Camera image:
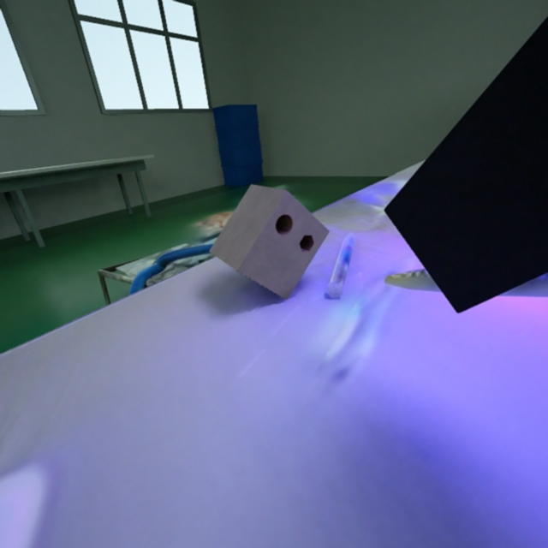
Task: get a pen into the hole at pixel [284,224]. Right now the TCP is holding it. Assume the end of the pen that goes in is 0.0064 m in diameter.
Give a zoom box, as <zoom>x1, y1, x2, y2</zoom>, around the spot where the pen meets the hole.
<zoom>190, 170, 430, 410</zoom>
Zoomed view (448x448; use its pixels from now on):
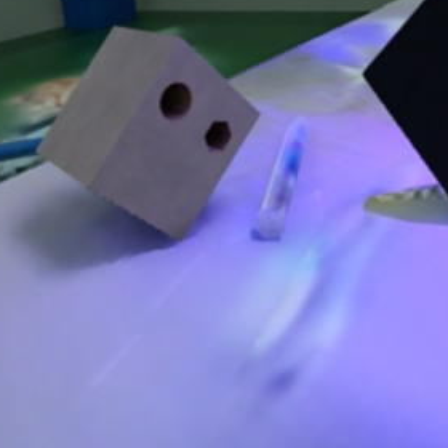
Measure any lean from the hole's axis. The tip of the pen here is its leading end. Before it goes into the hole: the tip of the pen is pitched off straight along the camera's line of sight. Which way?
Away from the lens
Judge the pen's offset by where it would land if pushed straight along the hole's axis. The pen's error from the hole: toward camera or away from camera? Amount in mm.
Toward camera, 2.0 mm.
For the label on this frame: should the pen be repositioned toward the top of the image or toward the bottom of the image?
Top
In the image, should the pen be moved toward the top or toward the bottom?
Top
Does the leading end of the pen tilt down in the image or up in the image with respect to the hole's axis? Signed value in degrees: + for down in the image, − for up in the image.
+18
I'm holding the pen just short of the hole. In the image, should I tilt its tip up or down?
Up
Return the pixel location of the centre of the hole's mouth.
(176, 101)
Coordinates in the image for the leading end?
(368, 206)
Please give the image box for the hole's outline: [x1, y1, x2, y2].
[160, 82, 191, 120]
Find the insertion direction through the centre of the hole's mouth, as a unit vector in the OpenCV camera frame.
[-0.53, -0.31, 0.79]
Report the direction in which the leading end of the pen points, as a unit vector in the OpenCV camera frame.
[-0.44, 0.04, 0.90]
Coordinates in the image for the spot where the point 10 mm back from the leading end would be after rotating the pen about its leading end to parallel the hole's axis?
(421, 227)
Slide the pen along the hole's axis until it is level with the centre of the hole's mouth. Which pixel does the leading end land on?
(161, 124)
